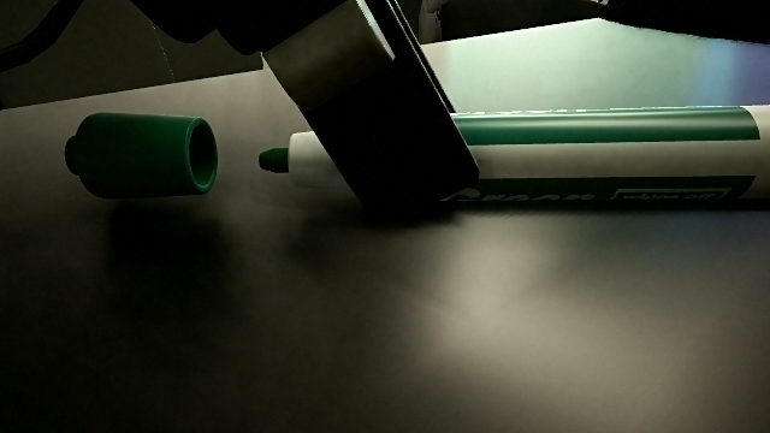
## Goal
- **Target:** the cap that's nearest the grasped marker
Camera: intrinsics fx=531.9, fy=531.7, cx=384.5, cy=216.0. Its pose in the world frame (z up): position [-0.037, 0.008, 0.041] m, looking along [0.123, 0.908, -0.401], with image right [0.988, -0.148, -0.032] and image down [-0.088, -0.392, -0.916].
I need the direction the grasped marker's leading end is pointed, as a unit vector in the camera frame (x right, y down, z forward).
[-1.00, 0.01, 0.06]
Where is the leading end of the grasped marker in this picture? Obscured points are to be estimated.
[260, 160]
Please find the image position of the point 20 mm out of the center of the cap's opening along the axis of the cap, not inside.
[299, 154]
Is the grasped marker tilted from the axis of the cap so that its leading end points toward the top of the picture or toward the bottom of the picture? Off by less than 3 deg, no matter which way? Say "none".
none
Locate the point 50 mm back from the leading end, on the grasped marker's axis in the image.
[502, 156]
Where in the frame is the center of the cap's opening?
[203, 155]
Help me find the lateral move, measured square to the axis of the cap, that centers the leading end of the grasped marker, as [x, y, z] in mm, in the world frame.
[-0.6, -2.6, 2.0]
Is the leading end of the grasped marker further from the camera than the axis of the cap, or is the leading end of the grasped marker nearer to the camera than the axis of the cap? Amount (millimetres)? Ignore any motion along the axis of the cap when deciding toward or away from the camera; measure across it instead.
Further, 3.1 mm
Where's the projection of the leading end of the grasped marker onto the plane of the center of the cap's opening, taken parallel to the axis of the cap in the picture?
[209, 161]
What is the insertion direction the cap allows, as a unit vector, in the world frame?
[-0.98, 0.21, 0.00]
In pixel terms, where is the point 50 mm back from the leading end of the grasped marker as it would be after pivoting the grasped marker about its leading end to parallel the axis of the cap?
[503, 158]
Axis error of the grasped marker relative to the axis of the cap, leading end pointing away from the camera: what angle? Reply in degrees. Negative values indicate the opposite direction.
-1
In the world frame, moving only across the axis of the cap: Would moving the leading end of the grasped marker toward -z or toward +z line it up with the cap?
+z
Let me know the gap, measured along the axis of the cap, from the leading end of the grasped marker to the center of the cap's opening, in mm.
10.9 mm
